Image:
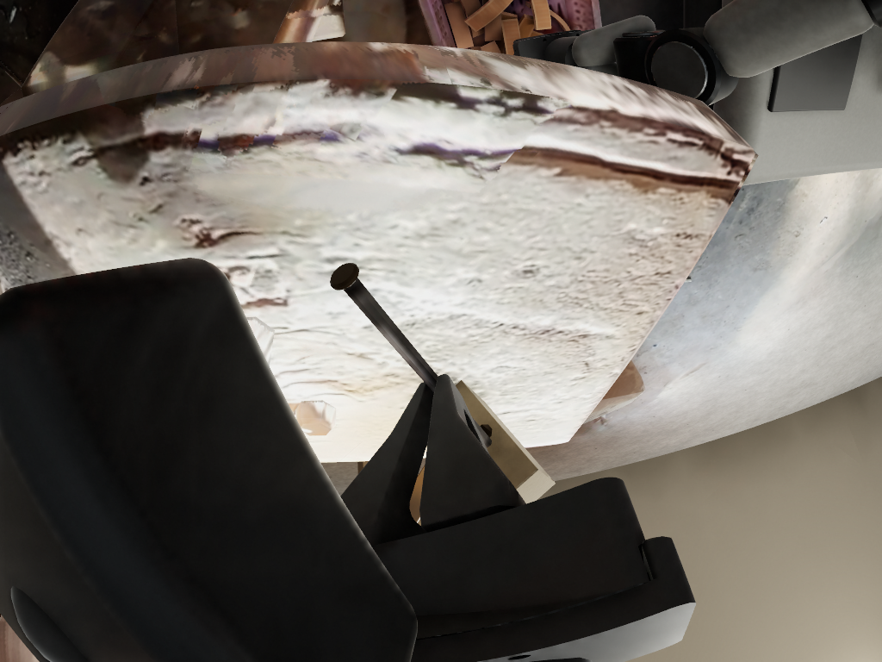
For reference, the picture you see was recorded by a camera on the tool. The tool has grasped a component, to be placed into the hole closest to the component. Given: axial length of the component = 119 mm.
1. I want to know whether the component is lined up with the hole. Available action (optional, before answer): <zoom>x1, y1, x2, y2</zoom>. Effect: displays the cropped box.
<zoom>430, 410, 530, 510</zoom>
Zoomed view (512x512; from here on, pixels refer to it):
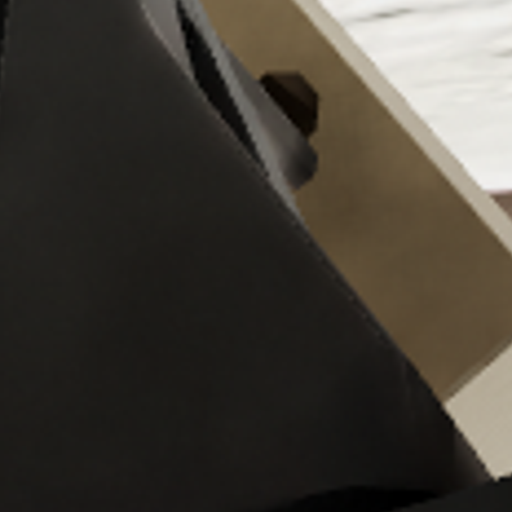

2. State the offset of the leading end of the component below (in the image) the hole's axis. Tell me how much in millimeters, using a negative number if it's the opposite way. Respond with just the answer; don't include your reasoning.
7.0

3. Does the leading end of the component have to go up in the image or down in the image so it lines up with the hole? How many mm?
7.0 mm up
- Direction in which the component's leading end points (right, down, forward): [0.40, 0.56, 0.72]
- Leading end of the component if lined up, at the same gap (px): (259, 100)

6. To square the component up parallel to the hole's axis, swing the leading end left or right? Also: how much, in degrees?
4.1 deg right

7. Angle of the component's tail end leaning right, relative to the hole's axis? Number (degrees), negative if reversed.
4.1

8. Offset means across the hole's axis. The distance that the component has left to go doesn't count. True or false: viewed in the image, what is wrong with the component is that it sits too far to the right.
True
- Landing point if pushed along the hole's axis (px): (309, 179)
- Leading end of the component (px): (292, 166)
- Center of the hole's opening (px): (277, 114)
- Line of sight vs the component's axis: 28.5 deg
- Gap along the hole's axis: 4.2 mm
